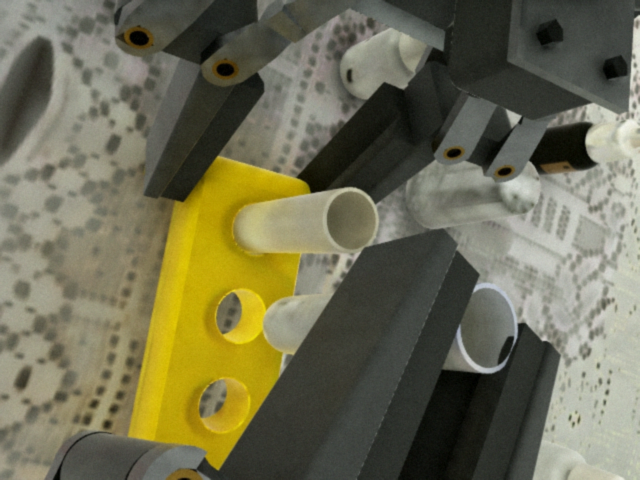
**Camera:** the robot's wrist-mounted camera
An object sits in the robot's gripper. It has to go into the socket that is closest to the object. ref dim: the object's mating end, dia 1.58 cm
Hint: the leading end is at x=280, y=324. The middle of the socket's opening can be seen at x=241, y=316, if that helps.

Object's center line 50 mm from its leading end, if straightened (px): x=385, y=348
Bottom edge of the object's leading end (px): x=276, y=348
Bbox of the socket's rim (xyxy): [216, 290, 264, 342]
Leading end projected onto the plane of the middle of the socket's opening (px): x=250, y=318
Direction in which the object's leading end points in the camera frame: [-0.56, 0.10, 0.82]
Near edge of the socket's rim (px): x=217, y=310
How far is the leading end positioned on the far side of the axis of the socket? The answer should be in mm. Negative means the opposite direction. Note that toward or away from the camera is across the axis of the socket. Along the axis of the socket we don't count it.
3.4
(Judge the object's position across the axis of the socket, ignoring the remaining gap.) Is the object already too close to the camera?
No
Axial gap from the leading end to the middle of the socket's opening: 20.2 mm
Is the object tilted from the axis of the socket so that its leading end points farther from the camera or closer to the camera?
Closer
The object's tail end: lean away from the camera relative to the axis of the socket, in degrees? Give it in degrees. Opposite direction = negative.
3
